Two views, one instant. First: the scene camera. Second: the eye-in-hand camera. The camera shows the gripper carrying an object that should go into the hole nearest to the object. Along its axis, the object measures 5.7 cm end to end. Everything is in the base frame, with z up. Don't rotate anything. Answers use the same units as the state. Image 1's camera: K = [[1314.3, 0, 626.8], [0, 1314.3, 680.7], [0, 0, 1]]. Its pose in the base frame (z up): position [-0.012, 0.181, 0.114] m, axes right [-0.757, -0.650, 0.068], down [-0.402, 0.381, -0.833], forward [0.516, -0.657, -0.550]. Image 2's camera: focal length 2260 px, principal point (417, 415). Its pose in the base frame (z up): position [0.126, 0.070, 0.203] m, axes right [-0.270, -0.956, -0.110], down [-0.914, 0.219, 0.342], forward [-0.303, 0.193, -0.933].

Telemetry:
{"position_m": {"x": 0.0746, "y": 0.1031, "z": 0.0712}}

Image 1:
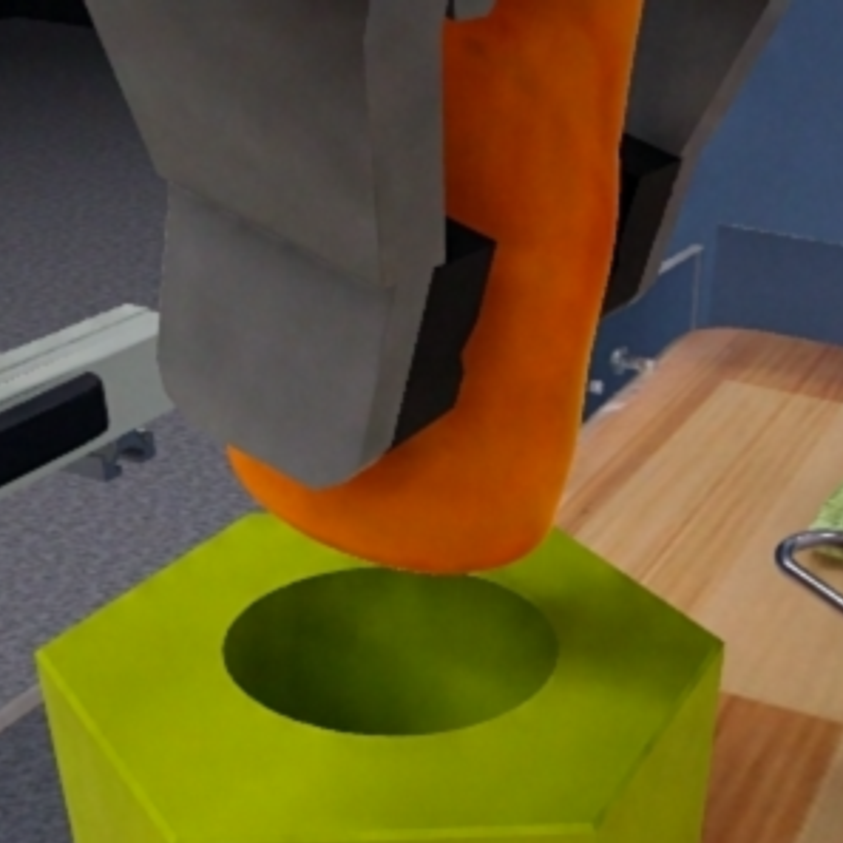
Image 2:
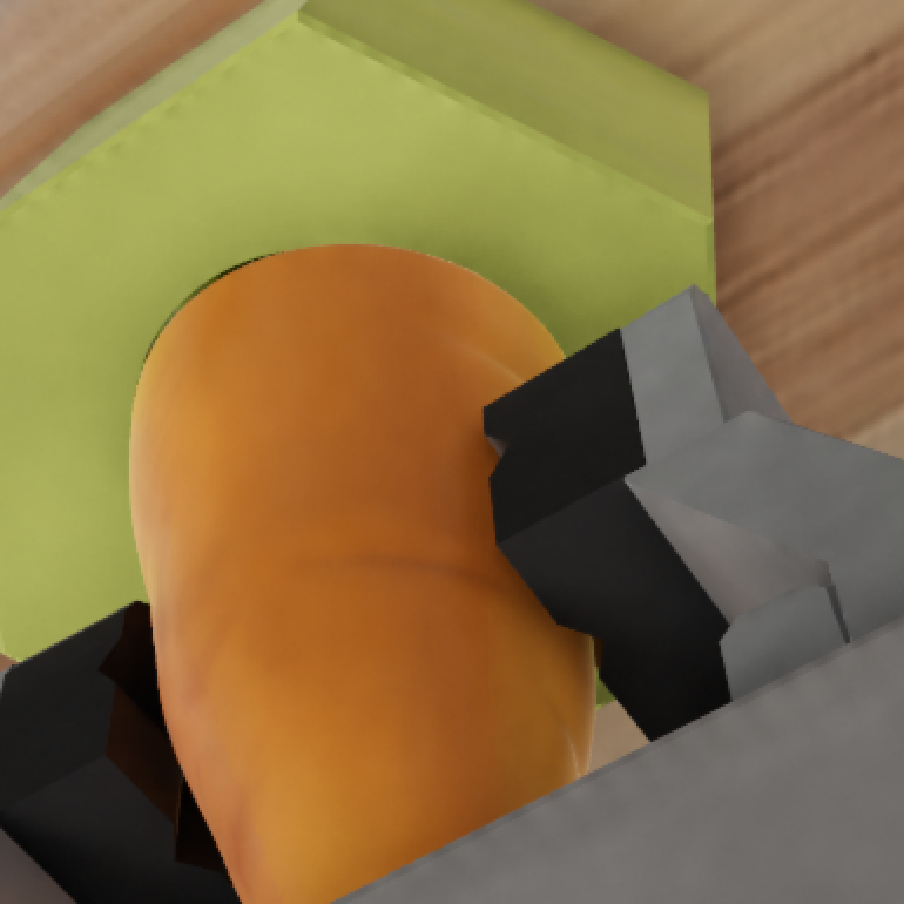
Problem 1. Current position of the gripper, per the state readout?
{"x": 0.0746, "y": 0.1031, "z": 0.0712}
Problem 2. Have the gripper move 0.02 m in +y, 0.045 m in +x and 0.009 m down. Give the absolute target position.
{"x": 0.1196, "y": 0.1231, "z": 0.0622}
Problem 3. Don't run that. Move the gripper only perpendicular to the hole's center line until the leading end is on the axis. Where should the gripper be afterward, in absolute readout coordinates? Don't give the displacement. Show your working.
Now at {"x": 0.0746, "y": 0.1031, "z": 0.0712}
Move by {"x": -0.0053, "y": 0.0053, "z": 0.0000}
x: 0.0746 - 0.0053 = 0.0693
y: 0.1031 + 0.0053 = 0.1084
z: 0.0712 + 0.0000 = 0.0712
Final answer: {"x": 0.0693, "y": 0.1084, "z": 0.0712}
